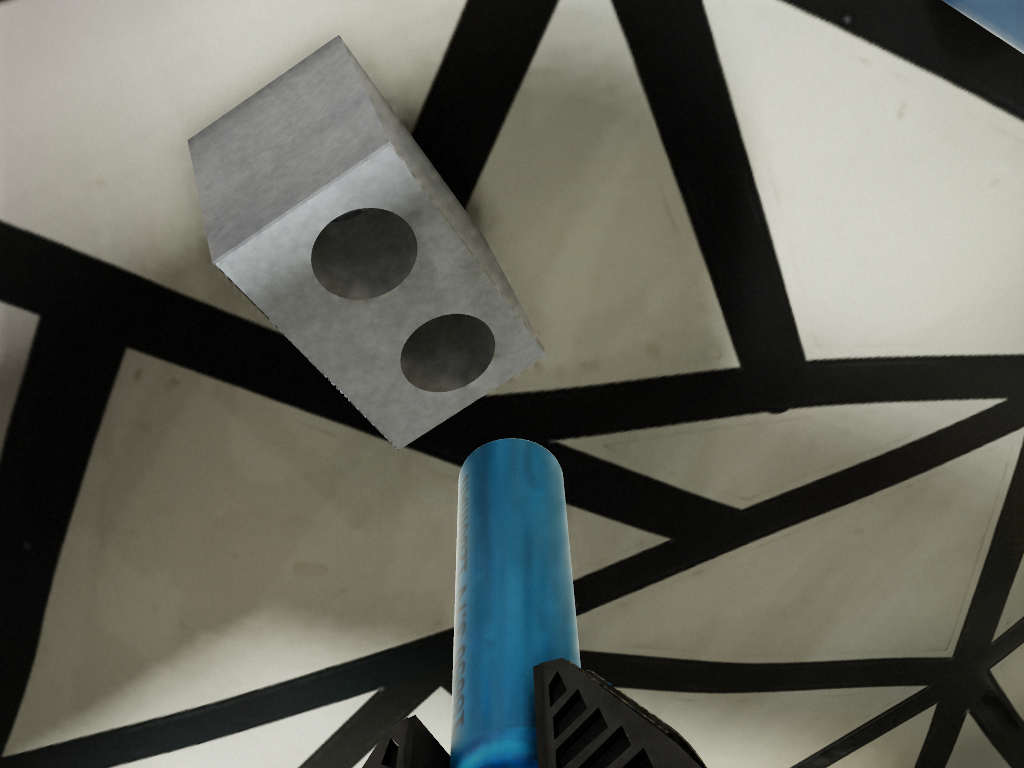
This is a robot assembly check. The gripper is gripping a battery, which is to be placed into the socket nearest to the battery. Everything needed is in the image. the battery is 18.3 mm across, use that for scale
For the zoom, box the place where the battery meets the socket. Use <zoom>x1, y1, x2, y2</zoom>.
<zoom>330, 158, 940, 768</zoom>
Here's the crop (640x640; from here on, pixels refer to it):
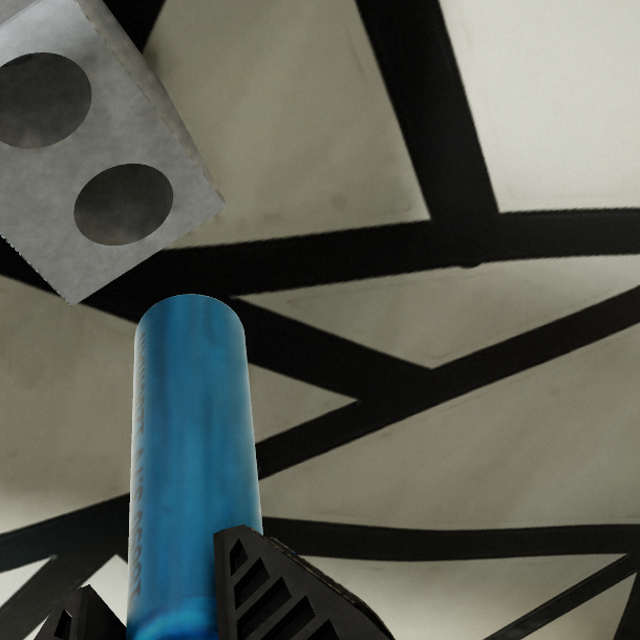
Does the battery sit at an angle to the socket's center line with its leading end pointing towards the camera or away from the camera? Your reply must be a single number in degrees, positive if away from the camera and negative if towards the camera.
11
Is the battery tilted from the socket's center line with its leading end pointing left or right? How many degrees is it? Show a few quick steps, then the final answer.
Leading end at (189, 336)
50 mm back along its center line: (197, 570)
If it were straight, that would be at (298, 583)
The difference has a component of 86.9 px left
At about 7.42 px/mm, that's 86.9 / 7.42 = 11.7 mm
Its tail end leans asin(11.7 / 50) = 14° that way, so its leading end points right
Answer: 14° right
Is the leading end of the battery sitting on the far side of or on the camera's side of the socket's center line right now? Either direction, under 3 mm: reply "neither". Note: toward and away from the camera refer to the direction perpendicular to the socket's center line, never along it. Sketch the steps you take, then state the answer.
Leading end at (189, 336), socket at (124, 205)
Gap along the axis ≈ 35.5 mm
Pushed straight in, it lands at (133, 208)
Its miss has a component of 6.5 px away from the camera
Scale that way ≈ 4.01 px/mm
Offset = 6.5 / 4.01 = 1.6 mm
Answer: neither
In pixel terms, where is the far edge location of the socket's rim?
(139, 240)
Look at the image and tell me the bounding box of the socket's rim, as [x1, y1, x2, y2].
[74, 163, 173, 245]
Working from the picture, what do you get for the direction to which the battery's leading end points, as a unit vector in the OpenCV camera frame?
[-0.02, -0.55, 0.83]
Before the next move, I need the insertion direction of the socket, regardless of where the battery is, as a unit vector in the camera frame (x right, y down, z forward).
[-0.30, -0.62, 0.73]
